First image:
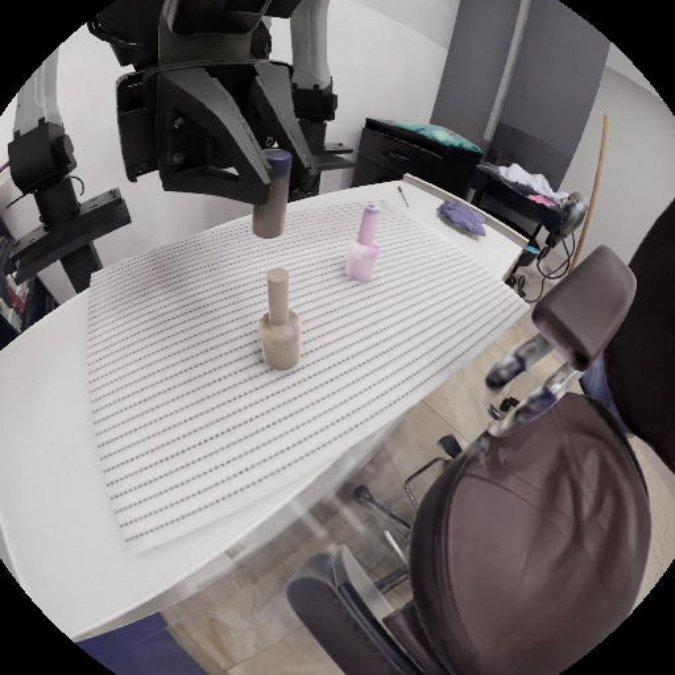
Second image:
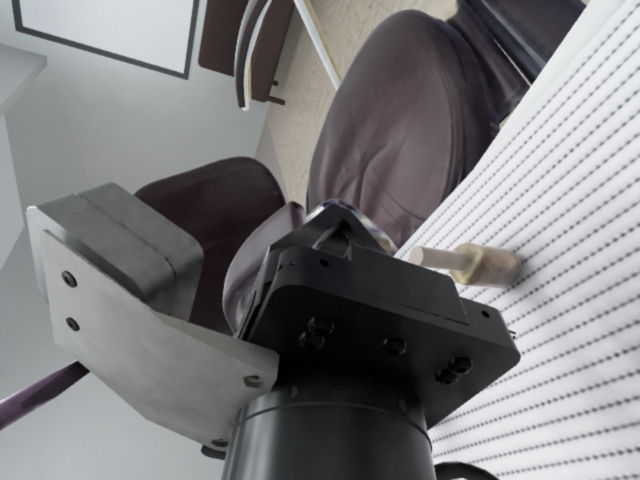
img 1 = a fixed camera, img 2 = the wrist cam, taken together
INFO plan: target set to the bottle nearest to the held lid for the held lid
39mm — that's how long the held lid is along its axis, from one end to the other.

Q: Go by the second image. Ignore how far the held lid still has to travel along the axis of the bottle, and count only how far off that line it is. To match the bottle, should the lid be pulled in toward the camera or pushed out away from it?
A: Pushed out
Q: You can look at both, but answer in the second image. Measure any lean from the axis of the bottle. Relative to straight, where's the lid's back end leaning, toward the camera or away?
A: It's leaning away from the camera.
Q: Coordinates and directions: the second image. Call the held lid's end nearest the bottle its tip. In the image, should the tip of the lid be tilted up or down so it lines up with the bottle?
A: up
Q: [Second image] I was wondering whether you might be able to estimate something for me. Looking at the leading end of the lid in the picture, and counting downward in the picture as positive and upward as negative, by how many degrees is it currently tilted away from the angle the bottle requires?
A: +5°
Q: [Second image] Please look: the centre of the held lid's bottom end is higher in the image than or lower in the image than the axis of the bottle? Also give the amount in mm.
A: lower, 0.4 mm
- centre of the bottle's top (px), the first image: [277, 274]
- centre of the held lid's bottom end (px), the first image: [268, 230]
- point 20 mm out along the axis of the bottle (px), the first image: [277, 242]
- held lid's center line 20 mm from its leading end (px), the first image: [270, 192]
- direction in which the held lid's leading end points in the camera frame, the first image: [-0.21, 0.55, 0.81]
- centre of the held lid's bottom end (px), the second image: [383, 252]
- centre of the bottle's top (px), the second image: [416, 256]
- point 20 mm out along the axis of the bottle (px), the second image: [387, 252]
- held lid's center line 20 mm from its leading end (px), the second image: [349, 245]
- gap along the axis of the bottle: 25.7 mm
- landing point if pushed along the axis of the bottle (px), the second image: [421, 257]
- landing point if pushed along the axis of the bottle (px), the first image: [269, 273]
